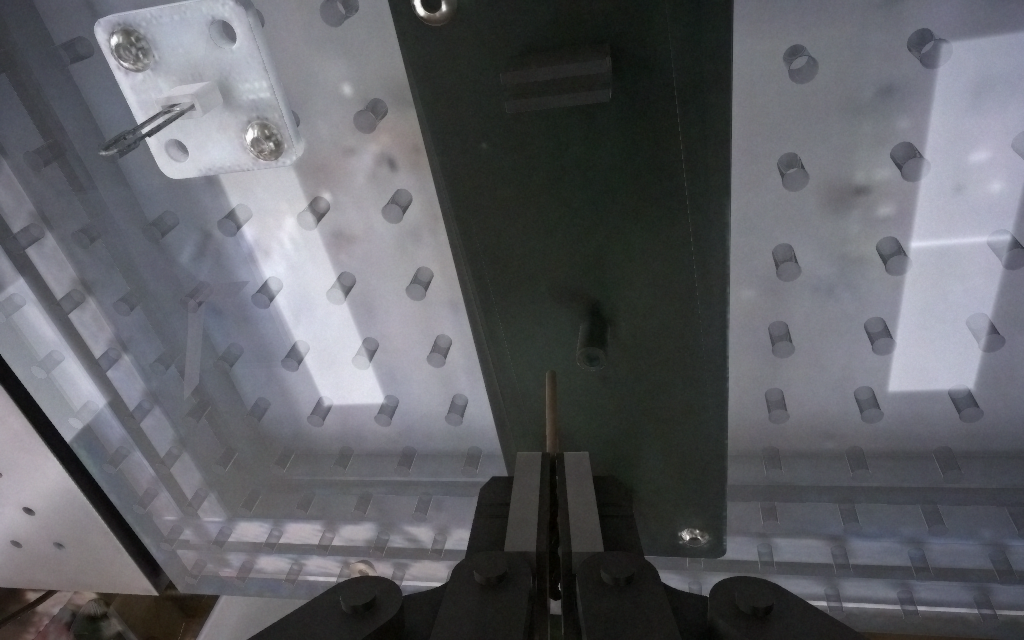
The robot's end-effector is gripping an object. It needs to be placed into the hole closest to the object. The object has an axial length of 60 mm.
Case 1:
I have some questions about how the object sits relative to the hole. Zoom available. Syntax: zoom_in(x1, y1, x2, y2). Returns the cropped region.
zoom_in(480, 310, 650, 480)
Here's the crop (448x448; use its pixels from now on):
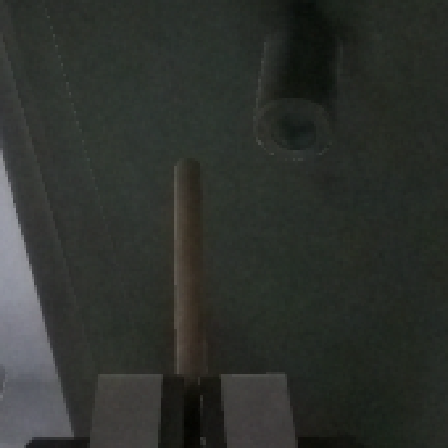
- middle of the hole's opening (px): (293, 132)
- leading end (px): (187, 166)
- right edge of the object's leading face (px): (201, 167)
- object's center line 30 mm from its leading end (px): (191, 415)
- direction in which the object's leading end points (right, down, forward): [0.04, -0.59, 0.81]
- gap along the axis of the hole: 10 mm
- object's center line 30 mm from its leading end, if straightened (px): (143, 412)
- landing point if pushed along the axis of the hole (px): (200, 96)
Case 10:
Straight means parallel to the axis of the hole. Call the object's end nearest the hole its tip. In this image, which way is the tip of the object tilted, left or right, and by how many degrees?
Left, 7 degrees
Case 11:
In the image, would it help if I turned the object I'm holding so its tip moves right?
Yes
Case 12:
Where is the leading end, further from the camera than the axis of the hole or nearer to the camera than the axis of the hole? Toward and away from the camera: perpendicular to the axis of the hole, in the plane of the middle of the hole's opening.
nearer
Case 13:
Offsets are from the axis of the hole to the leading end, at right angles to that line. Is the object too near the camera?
Yes
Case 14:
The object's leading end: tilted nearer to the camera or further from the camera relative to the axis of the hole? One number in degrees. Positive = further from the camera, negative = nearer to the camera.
1
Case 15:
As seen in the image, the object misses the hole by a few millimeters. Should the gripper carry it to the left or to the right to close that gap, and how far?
To the right, 9 mm
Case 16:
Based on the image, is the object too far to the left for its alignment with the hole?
Yes
